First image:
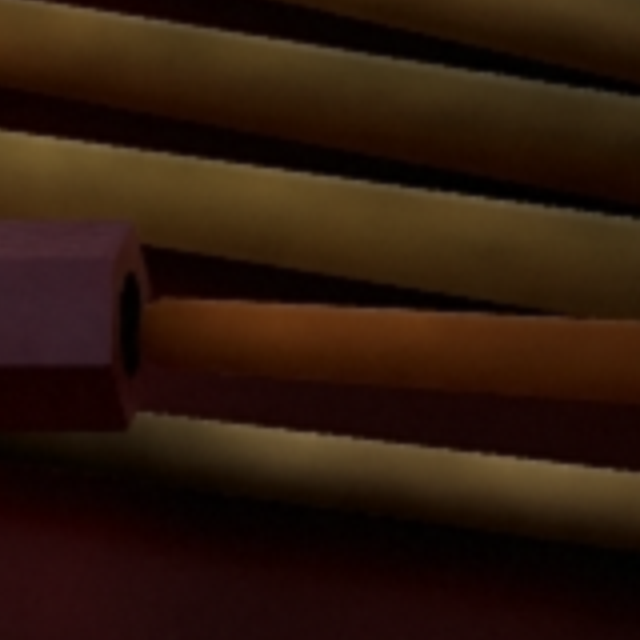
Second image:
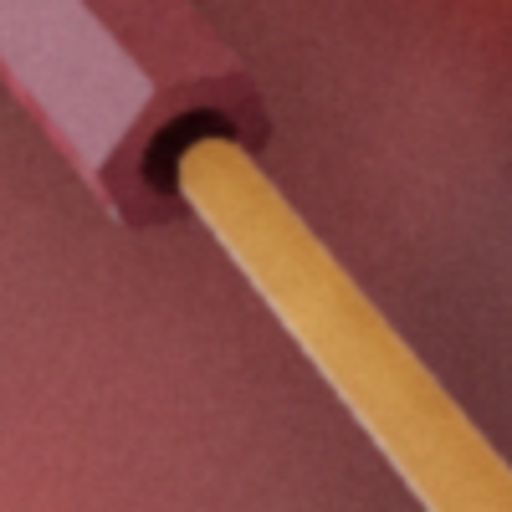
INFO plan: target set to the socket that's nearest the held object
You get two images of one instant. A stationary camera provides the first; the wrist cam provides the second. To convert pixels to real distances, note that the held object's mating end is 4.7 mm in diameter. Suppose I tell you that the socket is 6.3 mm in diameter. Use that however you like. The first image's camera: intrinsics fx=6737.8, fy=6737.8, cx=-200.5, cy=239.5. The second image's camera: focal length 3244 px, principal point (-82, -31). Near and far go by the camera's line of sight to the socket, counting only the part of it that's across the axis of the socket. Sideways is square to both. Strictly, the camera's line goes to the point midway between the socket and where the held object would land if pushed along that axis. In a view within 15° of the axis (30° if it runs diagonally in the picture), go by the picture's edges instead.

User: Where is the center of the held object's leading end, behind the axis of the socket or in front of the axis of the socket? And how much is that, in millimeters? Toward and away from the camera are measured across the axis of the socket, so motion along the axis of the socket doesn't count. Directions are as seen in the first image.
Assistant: 0.4 mm behind
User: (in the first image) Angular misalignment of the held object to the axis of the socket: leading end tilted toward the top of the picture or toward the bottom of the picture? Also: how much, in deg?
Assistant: 4° up
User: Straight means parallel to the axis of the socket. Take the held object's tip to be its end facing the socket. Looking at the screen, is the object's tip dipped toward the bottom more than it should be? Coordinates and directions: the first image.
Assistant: No
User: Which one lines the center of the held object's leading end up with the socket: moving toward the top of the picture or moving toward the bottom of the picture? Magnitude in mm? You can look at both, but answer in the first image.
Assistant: 0.5 mm up
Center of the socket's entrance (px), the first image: (130, 325)
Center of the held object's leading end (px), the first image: (143, 332)
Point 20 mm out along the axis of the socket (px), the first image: (469, 324)
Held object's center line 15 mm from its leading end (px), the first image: (395, 347)
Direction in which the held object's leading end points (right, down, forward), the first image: [-0.96, -0.06, 0.27]
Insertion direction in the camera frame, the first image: [-0.97, 0.01, 0.25]
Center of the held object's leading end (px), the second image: (201, 157)
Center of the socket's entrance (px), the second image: (187, 151)
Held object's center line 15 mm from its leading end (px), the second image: (338, 327)
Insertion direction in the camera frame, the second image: [-0.45, -0.55, 0.71]
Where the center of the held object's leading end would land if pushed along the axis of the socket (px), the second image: (195, 150)
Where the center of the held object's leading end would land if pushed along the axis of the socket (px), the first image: (132, 332)
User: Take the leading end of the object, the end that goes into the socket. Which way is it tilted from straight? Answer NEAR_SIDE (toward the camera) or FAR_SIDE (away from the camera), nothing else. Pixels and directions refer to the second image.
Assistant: NEAR_SIDE
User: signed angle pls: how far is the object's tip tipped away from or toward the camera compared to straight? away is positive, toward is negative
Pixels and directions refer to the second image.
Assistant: -3°
